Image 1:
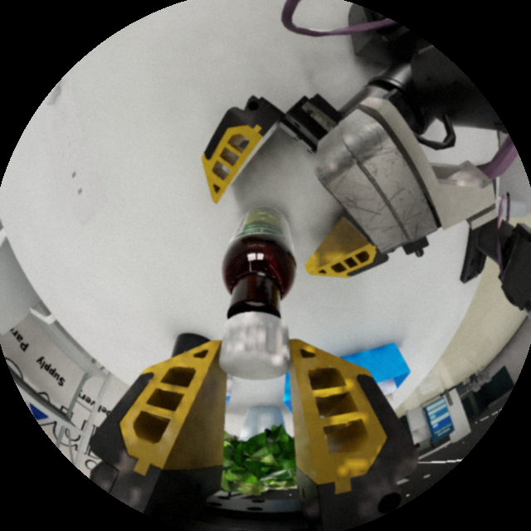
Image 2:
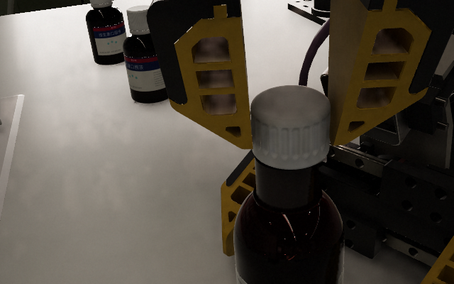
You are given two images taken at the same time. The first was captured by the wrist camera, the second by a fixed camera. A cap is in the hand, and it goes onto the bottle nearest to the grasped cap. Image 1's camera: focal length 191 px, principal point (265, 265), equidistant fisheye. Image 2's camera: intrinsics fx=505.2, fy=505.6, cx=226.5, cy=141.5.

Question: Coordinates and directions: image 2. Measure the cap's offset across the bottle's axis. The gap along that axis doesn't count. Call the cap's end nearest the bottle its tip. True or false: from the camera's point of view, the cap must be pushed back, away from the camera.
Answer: True

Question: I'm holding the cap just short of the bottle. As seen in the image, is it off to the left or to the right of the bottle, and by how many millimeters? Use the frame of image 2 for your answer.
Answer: To the right, 1.6 mm

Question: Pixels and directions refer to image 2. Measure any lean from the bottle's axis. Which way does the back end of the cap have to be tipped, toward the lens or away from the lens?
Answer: Away from the lens

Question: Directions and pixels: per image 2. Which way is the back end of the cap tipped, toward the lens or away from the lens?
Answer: Toward the lens

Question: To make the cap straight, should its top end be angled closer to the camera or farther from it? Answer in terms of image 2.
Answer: It should be angled farther from the camera.
